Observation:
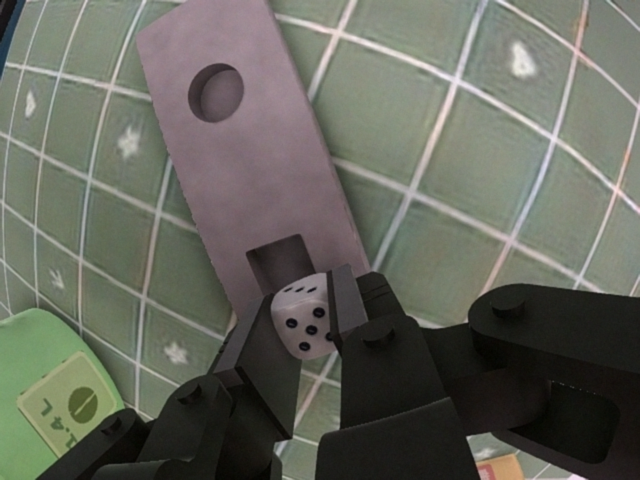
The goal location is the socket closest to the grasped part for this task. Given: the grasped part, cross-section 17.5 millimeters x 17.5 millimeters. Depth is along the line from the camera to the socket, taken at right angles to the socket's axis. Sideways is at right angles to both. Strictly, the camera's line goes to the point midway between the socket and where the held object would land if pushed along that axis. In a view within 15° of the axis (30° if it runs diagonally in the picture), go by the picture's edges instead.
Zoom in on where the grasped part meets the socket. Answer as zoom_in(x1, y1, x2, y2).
zoom_in(170, 140, 450, 420)
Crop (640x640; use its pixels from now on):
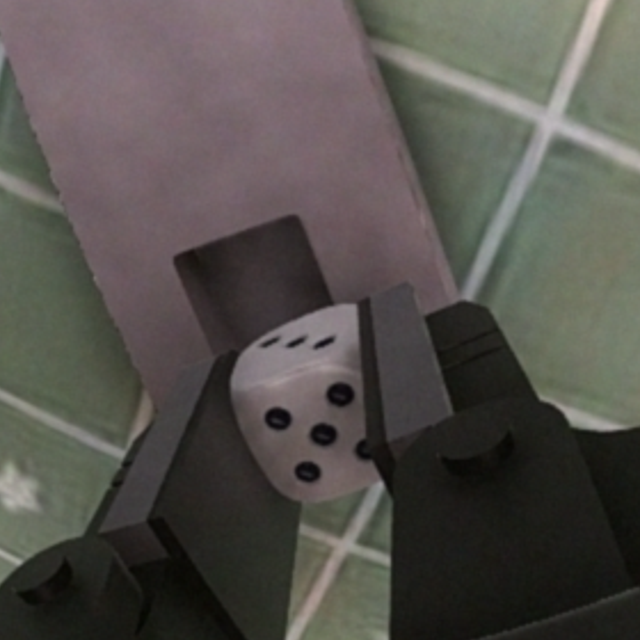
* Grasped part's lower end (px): (327, 371)
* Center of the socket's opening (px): (258, 299)
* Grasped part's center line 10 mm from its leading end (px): (325, 405)
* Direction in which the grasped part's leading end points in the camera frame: [0.01, -0.23, 0.97]
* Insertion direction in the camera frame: [0.11, -0.25, 0.96]

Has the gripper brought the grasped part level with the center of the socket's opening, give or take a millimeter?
No
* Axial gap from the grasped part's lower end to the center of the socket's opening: 18.6 mm
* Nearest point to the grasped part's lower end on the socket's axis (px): (228, 346)
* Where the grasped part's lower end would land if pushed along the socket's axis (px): (343, 320)

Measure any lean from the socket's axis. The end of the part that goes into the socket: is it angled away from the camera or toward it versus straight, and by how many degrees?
Away from the camera, 4°

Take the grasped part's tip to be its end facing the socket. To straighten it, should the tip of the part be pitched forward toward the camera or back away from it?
The tip should be pitched forward toward the camera.

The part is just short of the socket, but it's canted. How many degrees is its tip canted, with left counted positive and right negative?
+5°

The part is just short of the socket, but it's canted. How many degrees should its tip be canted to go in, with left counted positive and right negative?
-5°

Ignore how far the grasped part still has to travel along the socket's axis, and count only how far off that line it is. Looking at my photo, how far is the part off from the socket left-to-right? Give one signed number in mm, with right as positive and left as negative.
+13.5 mm

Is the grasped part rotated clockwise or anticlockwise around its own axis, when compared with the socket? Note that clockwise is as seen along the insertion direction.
Anticlockwise
